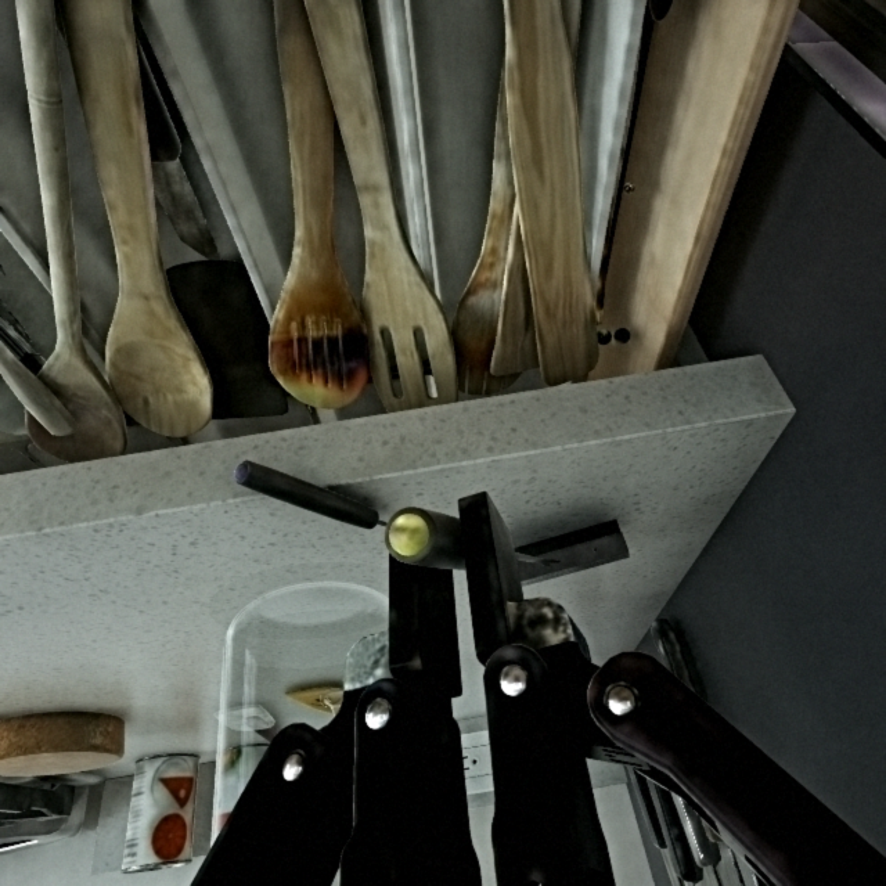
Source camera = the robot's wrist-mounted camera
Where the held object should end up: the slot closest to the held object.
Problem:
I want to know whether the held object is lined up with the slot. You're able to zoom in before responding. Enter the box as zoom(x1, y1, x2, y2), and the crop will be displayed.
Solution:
zoom(460, 480, 600, 620)
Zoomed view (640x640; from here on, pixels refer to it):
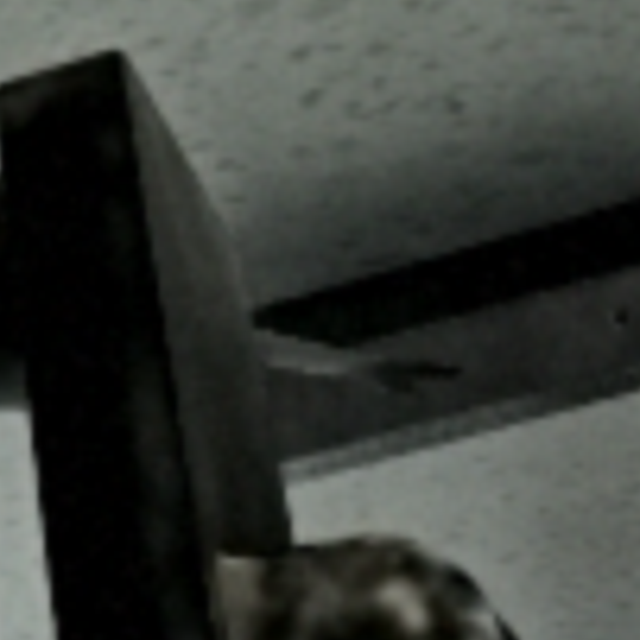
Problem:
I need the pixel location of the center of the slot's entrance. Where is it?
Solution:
x=413, y=377
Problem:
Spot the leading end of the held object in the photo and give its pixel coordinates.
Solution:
x=434, y=381
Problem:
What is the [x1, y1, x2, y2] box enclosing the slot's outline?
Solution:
[381, 363, 445, 391]
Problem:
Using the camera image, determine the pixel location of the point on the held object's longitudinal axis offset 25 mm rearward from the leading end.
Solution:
x=405, y=375
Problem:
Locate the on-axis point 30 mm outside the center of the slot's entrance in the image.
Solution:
x=377, y=354
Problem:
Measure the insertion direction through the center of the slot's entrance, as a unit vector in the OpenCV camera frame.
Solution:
[0.30, 0.27, 0.92]
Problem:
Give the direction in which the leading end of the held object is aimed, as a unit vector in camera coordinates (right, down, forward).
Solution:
[0.30, 0.21, 0.93]
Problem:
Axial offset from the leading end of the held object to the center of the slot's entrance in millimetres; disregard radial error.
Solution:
Unclear when looking along the axis: about 0 to 8 mm. A look from the side would settle it.
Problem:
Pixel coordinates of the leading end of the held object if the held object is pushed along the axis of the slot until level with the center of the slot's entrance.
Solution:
x=436, y=382
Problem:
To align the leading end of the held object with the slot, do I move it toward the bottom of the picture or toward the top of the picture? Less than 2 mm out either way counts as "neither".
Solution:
neither
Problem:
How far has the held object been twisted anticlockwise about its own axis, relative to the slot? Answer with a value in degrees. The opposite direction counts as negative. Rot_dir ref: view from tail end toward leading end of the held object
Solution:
+6
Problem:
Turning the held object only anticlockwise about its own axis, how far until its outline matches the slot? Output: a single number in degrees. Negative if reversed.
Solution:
-6
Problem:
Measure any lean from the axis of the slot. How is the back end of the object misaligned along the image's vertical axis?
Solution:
Tilted down
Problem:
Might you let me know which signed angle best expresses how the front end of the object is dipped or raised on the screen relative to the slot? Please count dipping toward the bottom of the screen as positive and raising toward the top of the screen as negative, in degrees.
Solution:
-3°
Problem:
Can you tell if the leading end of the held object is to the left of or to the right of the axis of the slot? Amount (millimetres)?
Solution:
2.7 mm right
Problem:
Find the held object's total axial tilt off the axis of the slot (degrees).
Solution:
3
